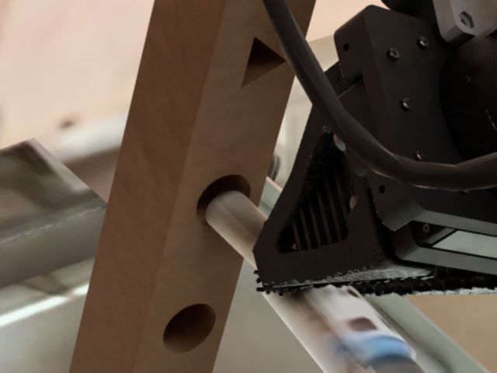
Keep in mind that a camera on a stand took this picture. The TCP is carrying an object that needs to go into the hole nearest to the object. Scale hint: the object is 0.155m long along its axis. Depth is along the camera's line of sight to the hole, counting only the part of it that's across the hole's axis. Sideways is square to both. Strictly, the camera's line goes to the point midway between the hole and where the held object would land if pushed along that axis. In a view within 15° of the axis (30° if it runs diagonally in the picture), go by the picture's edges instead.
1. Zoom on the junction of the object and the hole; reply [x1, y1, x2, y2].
[170, 150, 290, 270]
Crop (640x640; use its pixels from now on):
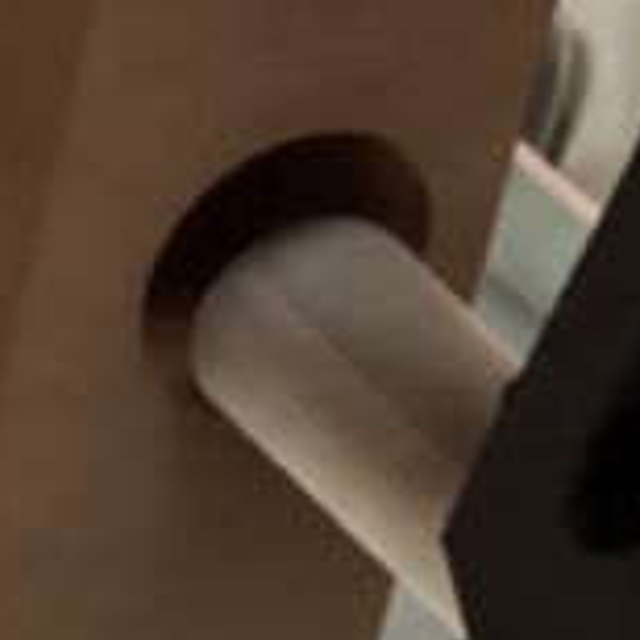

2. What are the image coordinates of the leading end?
[302, 315]

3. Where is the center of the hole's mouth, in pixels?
[287, 271]

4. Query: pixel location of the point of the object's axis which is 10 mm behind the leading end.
[369, 389]

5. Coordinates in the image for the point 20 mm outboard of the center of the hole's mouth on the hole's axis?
[452, 423]

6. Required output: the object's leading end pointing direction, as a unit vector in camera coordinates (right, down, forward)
[-0.45, -0.48, 0.75]

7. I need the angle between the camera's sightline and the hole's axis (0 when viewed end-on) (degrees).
47.3

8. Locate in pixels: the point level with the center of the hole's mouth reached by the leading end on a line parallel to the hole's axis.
[279, 294]

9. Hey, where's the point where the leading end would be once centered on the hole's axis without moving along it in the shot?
[309, 292]

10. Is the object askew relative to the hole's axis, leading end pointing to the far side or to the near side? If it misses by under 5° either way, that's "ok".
far side

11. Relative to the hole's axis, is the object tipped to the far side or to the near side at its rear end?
near side

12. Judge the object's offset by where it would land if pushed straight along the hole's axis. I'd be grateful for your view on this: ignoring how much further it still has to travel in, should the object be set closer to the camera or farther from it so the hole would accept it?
closer

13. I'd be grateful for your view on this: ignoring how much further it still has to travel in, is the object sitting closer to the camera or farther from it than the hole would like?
farther

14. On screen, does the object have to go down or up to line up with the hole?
Up

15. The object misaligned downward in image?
Yes
